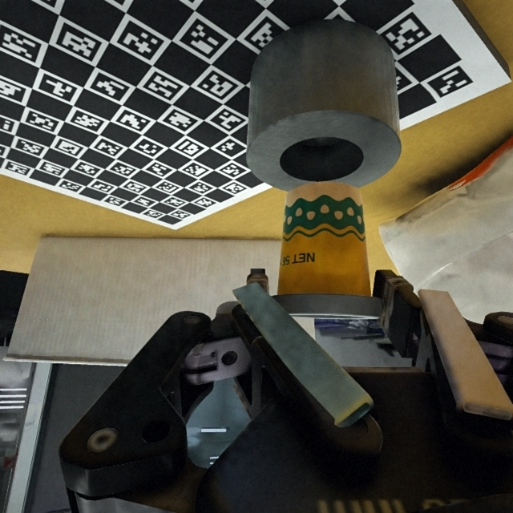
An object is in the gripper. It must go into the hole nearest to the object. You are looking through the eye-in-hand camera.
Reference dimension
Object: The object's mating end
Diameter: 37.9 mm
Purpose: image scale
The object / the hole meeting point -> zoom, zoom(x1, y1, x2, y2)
zoom(250, 80, 510, 340)
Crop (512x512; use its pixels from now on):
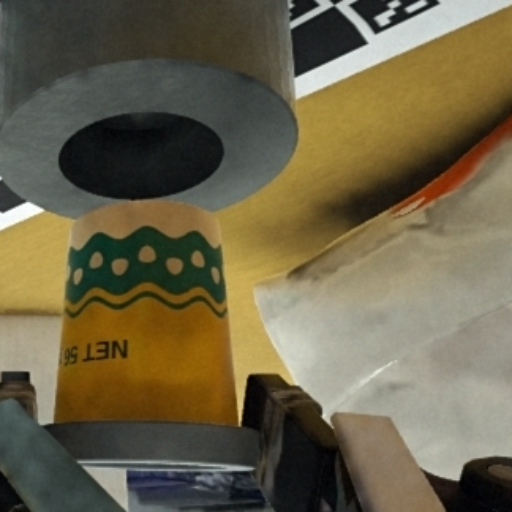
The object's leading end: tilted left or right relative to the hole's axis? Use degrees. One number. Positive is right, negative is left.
0
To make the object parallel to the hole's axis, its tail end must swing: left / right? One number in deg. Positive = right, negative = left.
0
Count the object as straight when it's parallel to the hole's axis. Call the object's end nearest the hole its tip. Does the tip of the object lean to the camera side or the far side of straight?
It leans to the camera side, by 5°.
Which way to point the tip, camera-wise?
Away from the camera.
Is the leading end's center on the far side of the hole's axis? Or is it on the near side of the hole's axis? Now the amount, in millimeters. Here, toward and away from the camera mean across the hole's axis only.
6.0 mm to the far side
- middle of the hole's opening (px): [139, 160]
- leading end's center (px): [143, 228]
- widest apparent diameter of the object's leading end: 150 px
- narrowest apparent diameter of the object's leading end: 54 px
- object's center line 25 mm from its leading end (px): [143, 329]
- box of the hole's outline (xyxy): [58, 111, 224, 199]
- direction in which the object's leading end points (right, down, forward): [0.03, -0.98, 0.20]
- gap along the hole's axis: 15.0 mm
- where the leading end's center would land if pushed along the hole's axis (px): [142, 173]
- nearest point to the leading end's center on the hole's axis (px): [139, 217]
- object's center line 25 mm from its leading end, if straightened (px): [144, 327]
